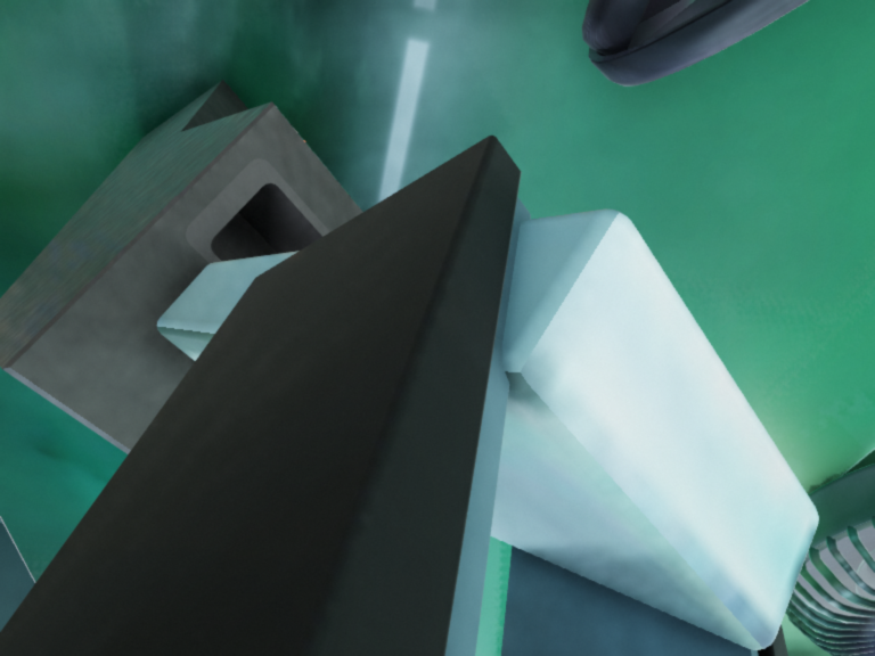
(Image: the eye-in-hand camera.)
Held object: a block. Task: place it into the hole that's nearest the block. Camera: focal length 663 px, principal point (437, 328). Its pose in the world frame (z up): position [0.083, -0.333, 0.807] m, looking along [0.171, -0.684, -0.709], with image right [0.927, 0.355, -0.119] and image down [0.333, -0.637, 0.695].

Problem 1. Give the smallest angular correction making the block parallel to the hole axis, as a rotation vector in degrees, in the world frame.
[4, 0, -4]
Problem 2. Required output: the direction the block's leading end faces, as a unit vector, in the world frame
[-0.42, -0.74, -0.52]
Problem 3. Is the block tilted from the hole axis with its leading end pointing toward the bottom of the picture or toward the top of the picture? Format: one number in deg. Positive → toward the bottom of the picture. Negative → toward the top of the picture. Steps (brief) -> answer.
Leading end at (269, 367)
50 mm back along its center line: (423, 400)
If it were straight, that would be at (429, 436)
The difference has a component of 33.3 px toward the top of the picture
At about 7.85 px/mm, that's 33.3 / 7.85 = 4.2 mm
Its rear end leans asin(4.2 / 50) = 5° that way, so its leading end points toward the bottom of the picture
Answer: +5
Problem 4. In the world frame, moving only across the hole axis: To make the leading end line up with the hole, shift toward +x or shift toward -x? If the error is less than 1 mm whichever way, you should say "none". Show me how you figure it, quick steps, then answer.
Move toward the bottom of the picture ≈ -16.7 mm, along [0.04, -0.67, 0.74]
Move further from the camera ≈ 7.8 mm, along [0.88, -0.33, -0.35]
x: -16.7 × 0.04 + 7.8 × 0.88 = 6.2 mm
Answer: +x
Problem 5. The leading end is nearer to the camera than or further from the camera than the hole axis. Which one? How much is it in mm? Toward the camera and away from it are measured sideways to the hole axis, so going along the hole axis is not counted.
nearer, 7.8 mm
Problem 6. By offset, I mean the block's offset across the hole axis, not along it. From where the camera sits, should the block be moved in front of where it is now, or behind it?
behind
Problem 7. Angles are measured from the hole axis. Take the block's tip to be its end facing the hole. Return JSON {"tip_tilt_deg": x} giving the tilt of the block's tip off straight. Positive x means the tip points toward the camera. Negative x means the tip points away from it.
{"tip_tilt_deg": -3}
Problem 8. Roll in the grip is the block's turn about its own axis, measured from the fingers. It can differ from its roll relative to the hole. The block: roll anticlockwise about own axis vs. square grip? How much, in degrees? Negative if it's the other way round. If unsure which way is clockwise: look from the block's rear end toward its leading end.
0
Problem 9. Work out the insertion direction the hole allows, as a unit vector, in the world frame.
[-0.47, -0.67, -0.57]
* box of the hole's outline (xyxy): [205, 178, 406, 392]
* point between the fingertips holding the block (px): (519, 399)
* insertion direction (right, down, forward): [-0.61, -0.13, 0.78]
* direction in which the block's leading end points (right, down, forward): [-0.59, -0.04, 0.80]
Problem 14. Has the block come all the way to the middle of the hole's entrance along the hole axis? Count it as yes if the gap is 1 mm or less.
no
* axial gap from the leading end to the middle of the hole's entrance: 5.7 mm
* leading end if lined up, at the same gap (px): (330, 295)
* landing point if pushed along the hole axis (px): (257, 362)
